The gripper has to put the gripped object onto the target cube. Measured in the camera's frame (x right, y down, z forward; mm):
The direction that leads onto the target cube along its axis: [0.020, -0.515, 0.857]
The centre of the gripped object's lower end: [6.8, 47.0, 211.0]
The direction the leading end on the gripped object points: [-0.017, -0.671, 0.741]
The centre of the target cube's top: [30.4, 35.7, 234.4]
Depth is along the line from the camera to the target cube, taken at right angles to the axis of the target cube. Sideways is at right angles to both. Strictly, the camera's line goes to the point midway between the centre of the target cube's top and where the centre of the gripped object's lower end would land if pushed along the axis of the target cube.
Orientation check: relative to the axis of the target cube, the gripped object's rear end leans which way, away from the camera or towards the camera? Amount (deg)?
Away, 11.3°

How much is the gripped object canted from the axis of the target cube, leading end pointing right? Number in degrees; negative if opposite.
-0.9

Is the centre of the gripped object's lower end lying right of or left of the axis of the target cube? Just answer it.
Left

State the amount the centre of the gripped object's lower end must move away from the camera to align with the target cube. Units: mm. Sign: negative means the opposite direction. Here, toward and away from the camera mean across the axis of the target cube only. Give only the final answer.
4.7
